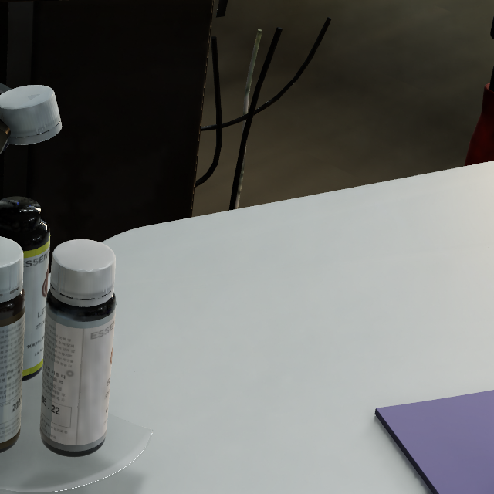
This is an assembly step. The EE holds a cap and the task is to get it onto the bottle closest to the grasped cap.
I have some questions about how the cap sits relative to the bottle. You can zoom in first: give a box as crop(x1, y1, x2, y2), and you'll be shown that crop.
crop(0, 80, 210, 290)
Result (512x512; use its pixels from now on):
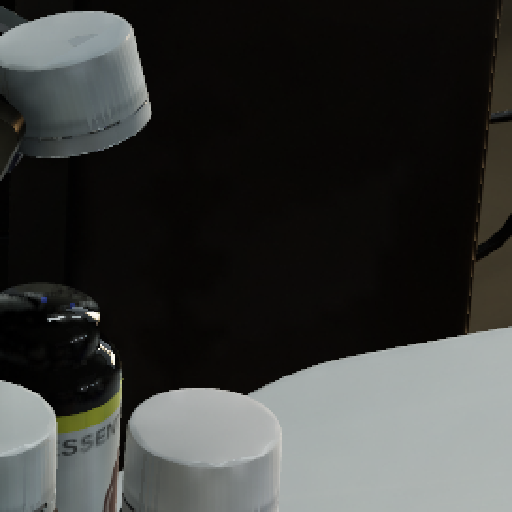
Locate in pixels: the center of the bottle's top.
x=44, y=310
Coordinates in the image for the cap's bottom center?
x=78, y=126
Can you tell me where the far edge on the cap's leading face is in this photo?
x=80, y=97
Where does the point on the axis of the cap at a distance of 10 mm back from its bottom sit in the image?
x=64, y=63
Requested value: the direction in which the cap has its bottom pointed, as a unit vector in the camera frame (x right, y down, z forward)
[0.13, 0.87, 0.47]
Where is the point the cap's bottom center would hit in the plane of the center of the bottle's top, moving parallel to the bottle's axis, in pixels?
x=71, y=282
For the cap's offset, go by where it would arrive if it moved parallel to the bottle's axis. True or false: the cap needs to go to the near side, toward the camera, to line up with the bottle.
True
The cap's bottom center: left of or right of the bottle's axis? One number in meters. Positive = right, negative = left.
0.004
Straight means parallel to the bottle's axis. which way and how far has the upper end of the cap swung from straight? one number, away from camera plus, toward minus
+4°
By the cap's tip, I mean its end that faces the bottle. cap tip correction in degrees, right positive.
-13
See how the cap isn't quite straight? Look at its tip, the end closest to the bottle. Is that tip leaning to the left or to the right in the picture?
Right
